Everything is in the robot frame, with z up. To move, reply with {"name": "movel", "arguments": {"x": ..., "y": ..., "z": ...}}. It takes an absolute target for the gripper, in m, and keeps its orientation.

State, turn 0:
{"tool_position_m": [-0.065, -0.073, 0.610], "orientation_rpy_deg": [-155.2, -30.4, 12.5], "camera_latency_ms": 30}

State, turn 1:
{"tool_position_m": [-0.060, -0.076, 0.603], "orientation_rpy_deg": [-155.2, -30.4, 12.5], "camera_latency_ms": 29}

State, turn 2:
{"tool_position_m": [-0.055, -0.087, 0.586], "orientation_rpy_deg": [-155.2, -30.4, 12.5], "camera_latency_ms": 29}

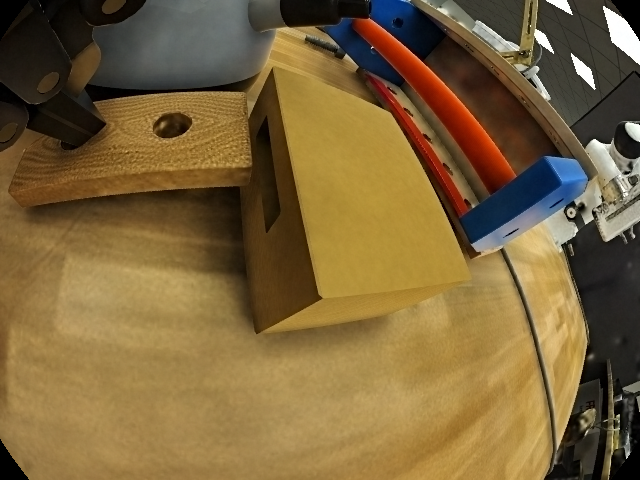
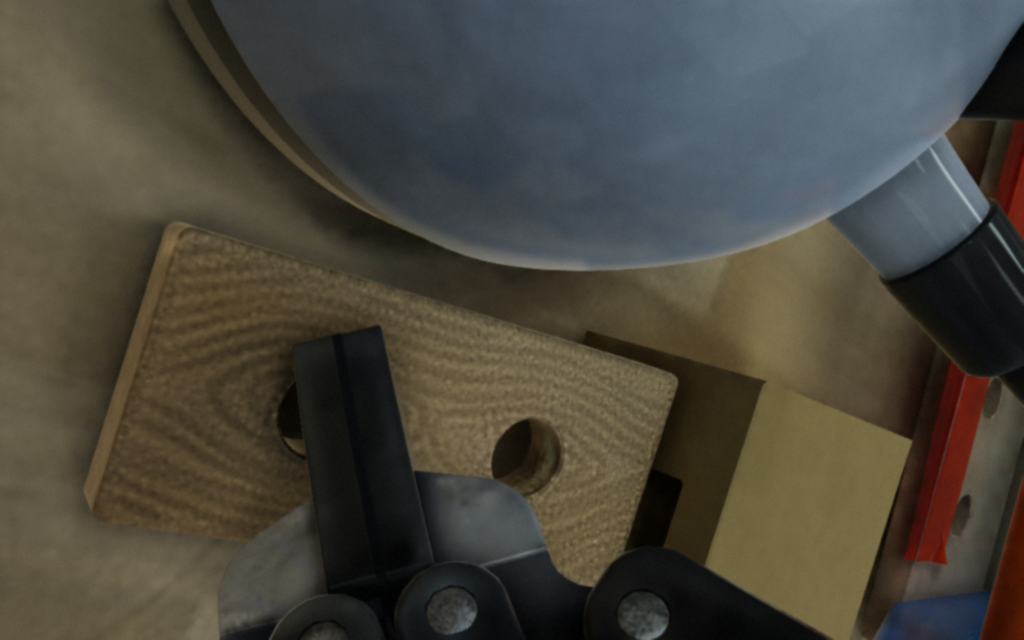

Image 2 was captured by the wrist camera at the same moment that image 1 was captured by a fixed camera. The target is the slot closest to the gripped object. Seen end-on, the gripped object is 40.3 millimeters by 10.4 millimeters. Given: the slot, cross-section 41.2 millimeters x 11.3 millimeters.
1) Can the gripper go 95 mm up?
{"name": "movel", "arguments": {"x": -0.055, "y": -0.087, "z": 0.681}}
